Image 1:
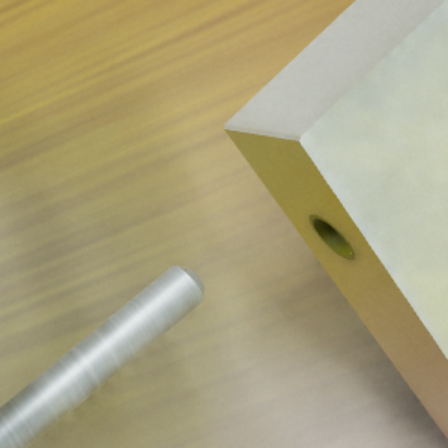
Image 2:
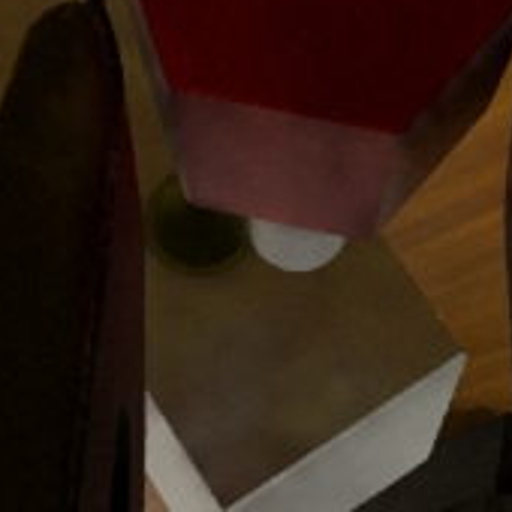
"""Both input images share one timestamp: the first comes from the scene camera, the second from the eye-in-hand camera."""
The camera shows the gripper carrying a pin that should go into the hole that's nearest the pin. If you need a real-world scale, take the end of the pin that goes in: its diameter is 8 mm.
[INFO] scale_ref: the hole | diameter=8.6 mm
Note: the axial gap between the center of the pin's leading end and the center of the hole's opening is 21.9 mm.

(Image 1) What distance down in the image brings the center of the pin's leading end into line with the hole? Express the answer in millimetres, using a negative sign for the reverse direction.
10.7
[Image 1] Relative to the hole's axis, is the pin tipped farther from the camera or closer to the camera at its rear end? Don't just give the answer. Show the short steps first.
If it were straight, the pin would be seen about 81° from end-on
It's seen about 73° from end-on
Its rear end leans 81 - 73 = 8° closer to the camera, so its leading end points farther from the camera
Answer: closer
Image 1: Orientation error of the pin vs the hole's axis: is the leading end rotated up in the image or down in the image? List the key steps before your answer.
Leading end at [194, 278]
30 mm back along its center line: [57, 391]
If it were straight, that would be at [64, 400]
The difference has a component of 10.3 px up in the image
At about 5.94 px/mm, that's 10.3 / 5.94 = 1.7 mm
Its rear end leans asin(1.7 / 30) = 3° that way, so its leading end points down in the image
Answer: down
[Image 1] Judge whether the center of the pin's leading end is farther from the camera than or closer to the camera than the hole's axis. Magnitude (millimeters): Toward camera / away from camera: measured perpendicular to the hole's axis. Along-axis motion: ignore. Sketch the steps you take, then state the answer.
Image 1: leading end at [194, 278], hole at [331, 237]
Image 2: leading end at [297, 224], hole at [200, 221]
Let g be the gap along the axis, d the offset away from image 1's camera, and s the offset downward in image 1
s ≈ -10.7 mm
In image 1 it looks 20.1 mm out along the axis: 0.96 g + 0.28 d + 0.01 s = 20.1
In image 2 it looks -0.6 mm out along the axis: 0.32 g + 0.81 d + 0.49 s = -0.6
Solving: g = 21.9 mm, d = -2.9 mm
Answer: closer, 2.9 mm
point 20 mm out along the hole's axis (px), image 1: [244, 318]
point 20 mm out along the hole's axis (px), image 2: [197, 142]
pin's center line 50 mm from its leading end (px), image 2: [311, 71]
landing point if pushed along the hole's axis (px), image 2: [290, 302]
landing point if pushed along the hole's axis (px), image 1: [290, 188]
